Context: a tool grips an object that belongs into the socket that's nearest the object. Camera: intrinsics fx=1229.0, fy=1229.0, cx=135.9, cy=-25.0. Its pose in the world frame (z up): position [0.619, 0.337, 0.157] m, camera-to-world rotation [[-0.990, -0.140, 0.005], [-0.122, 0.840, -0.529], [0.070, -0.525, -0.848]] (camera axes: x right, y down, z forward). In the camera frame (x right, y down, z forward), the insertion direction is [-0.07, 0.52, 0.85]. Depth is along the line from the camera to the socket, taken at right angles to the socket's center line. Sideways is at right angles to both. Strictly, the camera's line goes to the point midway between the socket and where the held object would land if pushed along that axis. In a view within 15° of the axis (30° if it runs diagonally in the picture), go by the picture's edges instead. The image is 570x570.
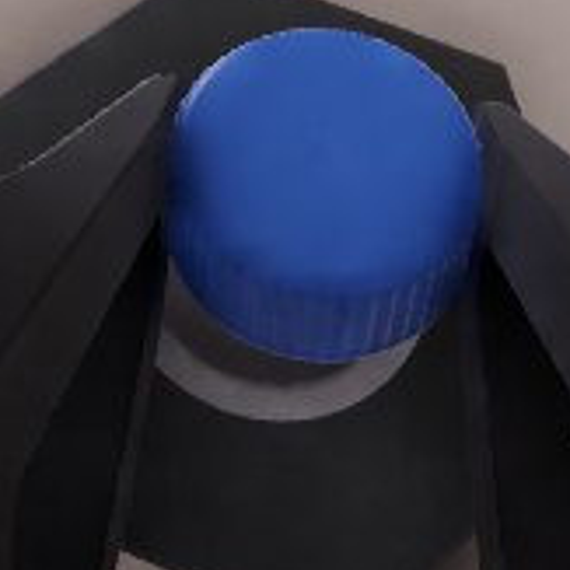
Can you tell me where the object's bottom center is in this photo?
(316, 217)
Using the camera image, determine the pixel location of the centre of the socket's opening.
(270, 251)
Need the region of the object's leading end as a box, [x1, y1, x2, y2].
[166, 93, 470, 362]
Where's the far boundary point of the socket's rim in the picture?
(324, 147)
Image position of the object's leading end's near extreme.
(249, 345)
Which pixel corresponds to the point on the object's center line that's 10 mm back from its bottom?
(322, 165)
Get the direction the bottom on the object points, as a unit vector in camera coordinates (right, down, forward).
[0.05, 0.63, 0.77]
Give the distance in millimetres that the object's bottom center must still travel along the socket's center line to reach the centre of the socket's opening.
22 mm
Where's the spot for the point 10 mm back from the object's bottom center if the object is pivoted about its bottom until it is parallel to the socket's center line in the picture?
(337, 178)
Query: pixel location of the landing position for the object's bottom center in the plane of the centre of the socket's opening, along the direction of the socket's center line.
(278, 286)
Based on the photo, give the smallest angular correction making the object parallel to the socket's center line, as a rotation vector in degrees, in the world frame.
[-7, -8, 0]
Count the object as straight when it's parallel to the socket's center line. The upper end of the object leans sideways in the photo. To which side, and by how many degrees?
Left, 10°
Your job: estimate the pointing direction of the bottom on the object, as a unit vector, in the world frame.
[-0.14, 0.12, -0.98]
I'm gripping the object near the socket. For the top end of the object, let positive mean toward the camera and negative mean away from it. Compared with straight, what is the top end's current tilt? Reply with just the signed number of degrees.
-3
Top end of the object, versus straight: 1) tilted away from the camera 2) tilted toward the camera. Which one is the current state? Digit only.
1
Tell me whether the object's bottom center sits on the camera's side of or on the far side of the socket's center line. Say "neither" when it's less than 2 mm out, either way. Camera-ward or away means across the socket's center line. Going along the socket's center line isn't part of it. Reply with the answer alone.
Camera's side
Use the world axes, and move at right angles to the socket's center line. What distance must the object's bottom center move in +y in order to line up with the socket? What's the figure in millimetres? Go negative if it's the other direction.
-4
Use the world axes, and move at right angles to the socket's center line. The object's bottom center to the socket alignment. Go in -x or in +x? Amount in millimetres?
1 mm +x
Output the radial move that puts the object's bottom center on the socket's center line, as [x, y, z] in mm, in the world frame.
[1.2, -4.0, 0.0]
